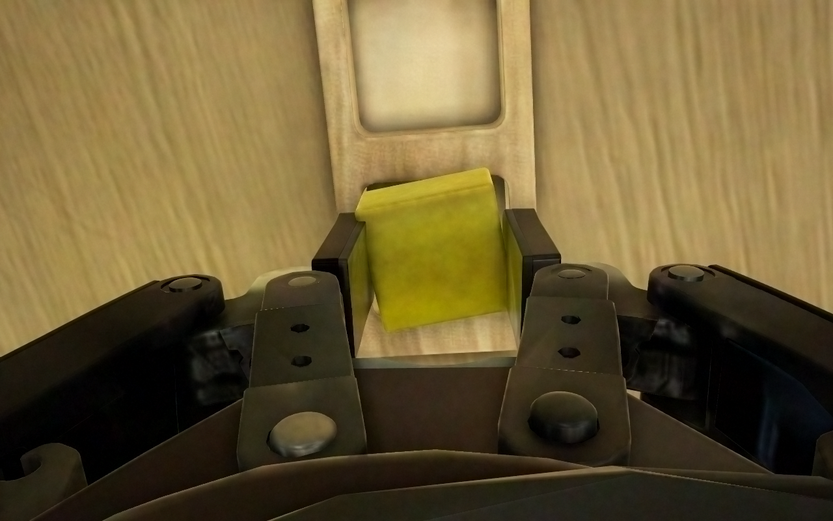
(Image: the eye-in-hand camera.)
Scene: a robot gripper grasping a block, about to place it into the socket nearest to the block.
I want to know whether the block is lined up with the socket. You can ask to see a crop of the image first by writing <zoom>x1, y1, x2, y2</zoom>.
<zoom>250, 40, 640, 430</zoom>
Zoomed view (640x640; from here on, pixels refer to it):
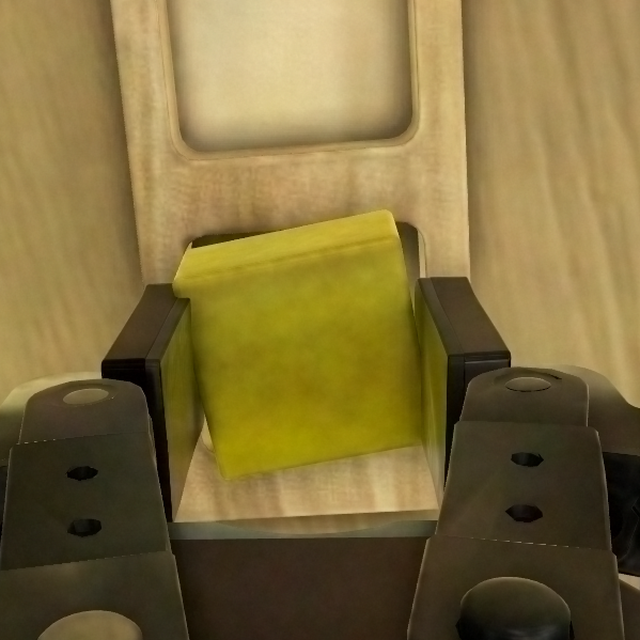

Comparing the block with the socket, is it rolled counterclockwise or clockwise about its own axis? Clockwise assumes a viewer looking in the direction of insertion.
counterclockwise

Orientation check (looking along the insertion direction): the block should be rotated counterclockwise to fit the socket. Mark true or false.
False

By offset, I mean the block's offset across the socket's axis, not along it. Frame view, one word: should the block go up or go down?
down

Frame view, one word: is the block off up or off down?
up

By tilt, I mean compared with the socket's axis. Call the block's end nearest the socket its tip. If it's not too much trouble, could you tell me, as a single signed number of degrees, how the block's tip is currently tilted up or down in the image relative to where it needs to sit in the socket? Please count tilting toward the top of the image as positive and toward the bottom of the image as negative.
+3.6°

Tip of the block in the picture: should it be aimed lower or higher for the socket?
lower

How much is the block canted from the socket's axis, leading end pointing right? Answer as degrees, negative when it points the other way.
-0.4

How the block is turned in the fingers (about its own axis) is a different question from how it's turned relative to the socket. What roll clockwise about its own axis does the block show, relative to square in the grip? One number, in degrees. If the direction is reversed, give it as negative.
-10.2

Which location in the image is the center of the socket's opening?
(310, 342)

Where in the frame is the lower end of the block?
(306, 324)

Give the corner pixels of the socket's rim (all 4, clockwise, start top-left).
(181, 235), (427, 219), (434, 444), (202, 457)

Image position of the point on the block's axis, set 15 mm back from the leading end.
(306, 358)

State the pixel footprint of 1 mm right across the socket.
6.0

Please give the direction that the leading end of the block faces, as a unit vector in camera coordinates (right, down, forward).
[0.03, -0.35, 0.94]

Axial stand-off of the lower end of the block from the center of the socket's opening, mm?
16 mm

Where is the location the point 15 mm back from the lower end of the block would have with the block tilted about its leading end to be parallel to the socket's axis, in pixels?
(305, 352)

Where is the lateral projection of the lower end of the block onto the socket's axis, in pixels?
(310, 370)

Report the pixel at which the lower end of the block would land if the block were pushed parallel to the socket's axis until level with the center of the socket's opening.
(307, 300)

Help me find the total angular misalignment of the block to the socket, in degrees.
3.6°
